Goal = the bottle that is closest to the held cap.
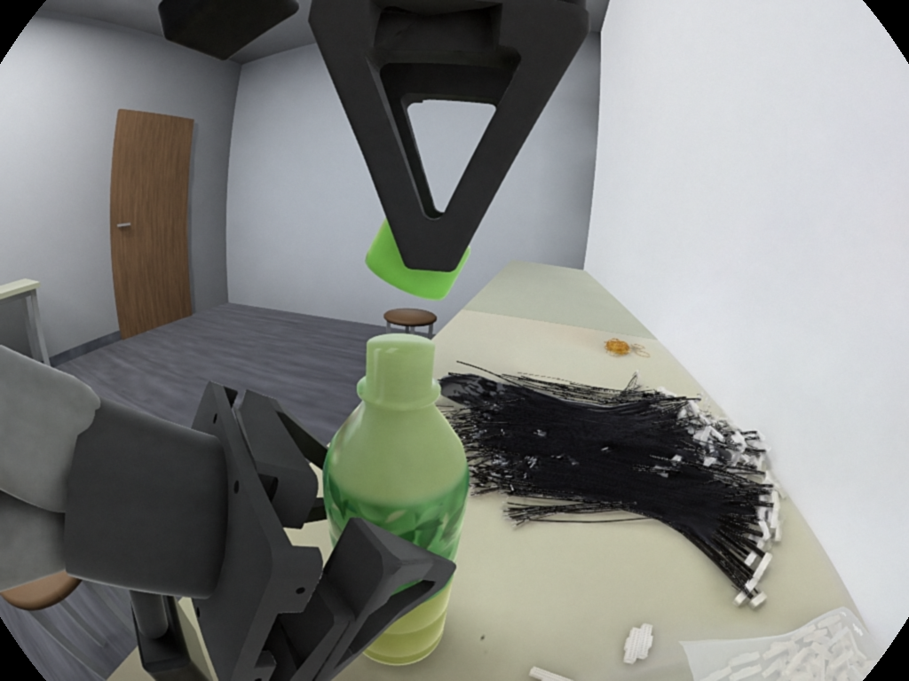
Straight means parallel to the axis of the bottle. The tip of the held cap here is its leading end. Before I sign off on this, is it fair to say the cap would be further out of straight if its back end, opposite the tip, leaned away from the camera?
No
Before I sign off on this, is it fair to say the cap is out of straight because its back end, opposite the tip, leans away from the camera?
No
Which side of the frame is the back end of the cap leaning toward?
Right
